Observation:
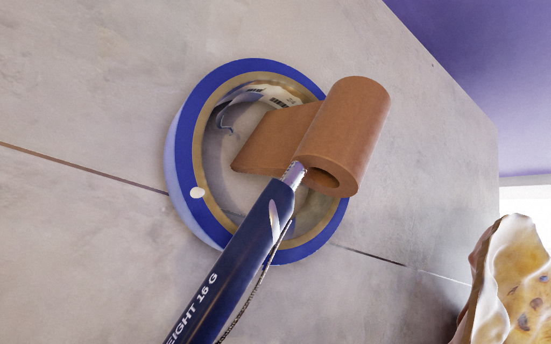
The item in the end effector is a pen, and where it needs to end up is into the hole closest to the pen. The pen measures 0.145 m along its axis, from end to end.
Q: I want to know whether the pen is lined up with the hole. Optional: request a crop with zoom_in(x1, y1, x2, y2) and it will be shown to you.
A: zoom_in(200, 80, 400, 280)
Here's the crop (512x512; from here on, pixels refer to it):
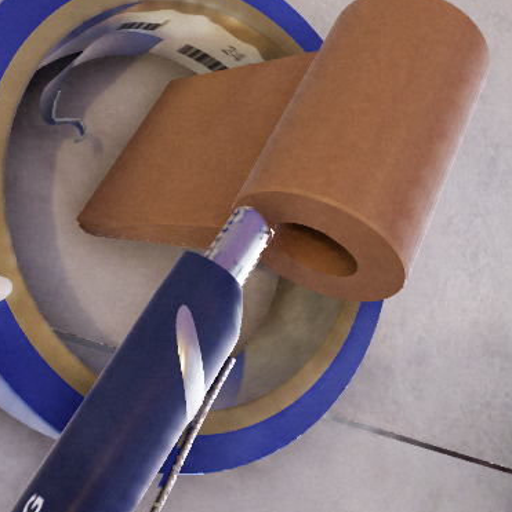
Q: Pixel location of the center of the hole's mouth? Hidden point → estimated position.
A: (313,250)
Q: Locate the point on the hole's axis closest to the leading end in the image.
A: (308,261)
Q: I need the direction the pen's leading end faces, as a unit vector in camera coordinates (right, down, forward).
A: [0.53, -0.80, 0.29]
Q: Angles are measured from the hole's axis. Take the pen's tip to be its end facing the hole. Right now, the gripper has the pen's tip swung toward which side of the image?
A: Right
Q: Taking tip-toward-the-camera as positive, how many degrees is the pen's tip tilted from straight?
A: 7 degrees
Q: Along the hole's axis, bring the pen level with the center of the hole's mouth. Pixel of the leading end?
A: (265,203)
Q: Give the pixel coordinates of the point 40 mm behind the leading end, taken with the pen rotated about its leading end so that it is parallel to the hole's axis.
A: (104,504)
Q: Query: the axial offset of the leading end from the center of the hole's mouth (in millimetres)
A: 2.0 mm
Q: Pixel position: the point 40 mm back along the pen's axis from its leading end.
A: (83,488)
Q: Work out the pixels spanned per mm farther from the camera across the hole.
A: 3.3
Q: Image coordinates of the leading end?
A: (259,215)
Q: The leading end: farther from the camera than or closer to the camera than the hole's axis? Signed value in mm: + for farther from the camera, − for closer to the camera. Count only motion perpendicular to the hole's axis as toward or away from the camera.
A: -5.9
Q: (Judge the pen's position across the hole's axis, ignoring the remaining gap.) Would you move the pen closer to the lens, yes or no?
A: No
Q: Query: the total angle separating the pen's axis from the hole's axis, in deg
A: 8 degrees
